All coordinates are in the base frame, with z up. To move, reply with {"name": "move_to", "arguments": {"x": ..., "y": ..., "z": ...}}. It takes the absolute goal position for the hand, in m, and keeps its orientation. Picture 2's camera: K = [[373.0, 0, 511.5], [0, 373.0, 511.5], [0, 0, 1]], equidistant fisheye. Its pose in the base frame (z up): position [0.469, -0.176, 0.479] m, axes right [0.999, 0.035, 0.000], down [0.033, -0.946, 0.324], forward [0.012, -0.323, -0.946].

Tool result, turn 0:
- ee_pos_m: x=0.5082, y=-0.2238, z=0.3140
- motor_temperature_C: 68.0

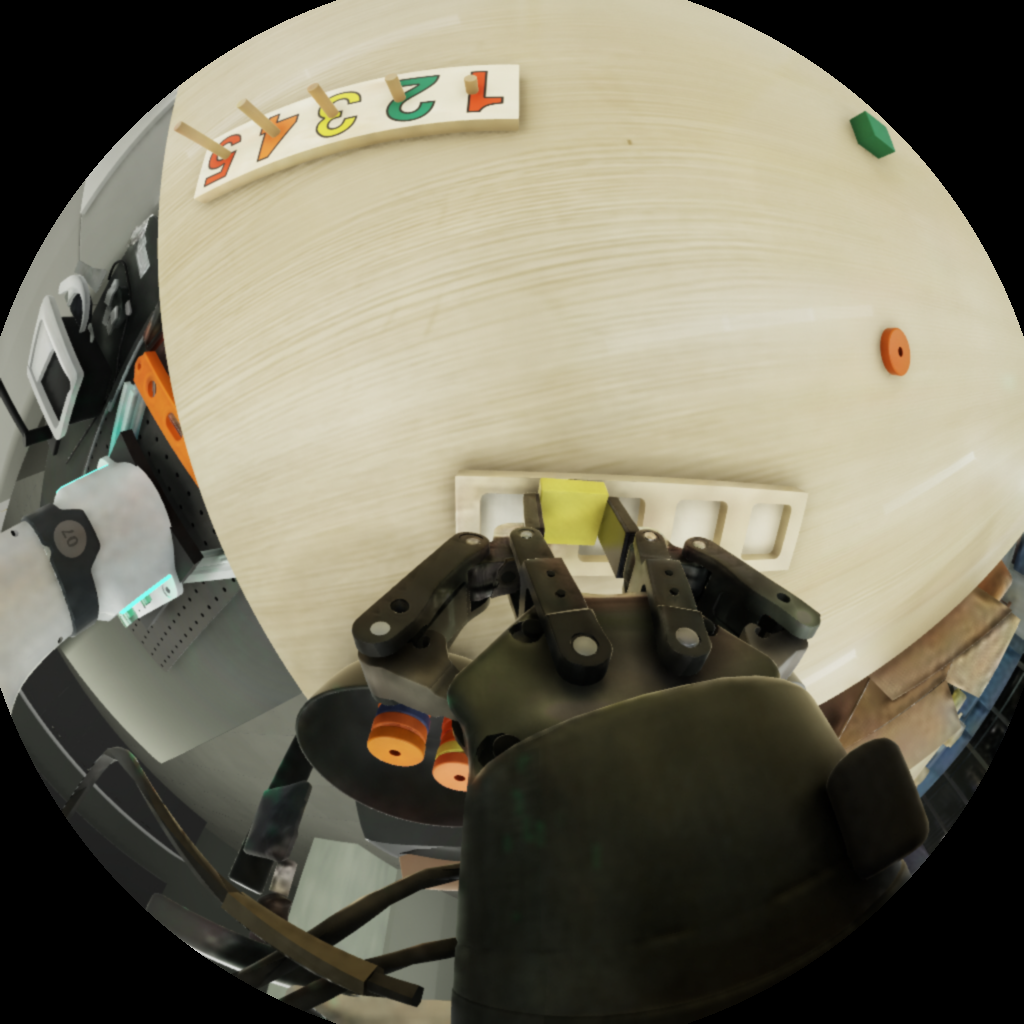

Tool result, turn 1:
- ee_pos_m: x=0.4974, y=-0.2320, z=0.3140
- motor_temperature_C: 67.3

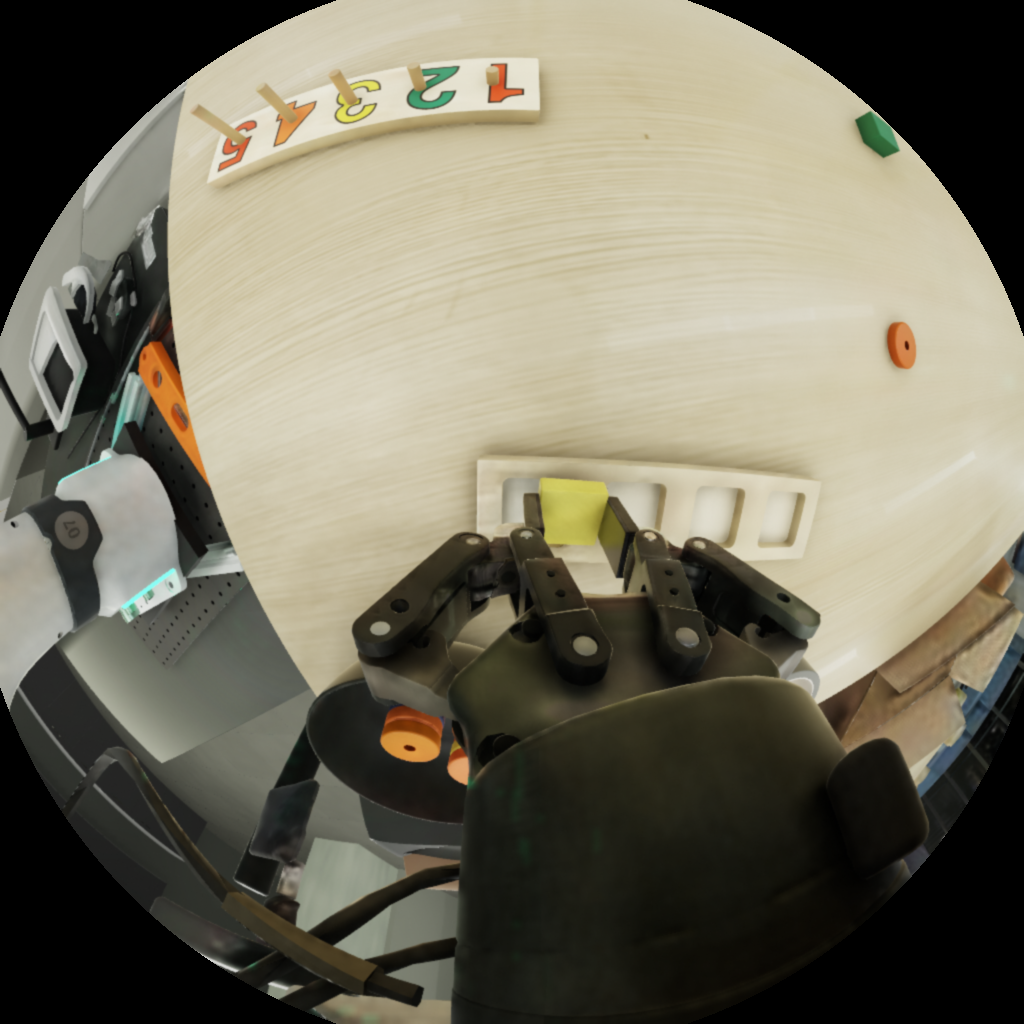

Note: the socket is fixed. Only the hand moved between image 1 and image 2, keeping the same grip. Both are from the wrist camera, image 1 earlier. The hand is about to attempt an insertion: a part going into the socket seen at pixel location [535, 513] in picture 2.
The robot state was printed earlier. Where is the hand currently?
x=0.4974, y=-0.2320, z=0.3140
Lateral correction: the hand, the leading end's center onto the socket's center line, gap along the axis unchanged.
{"name": "move_to", "arguments": {"x": 0.4826, "y": -0.2389, "z": 0.3140}}
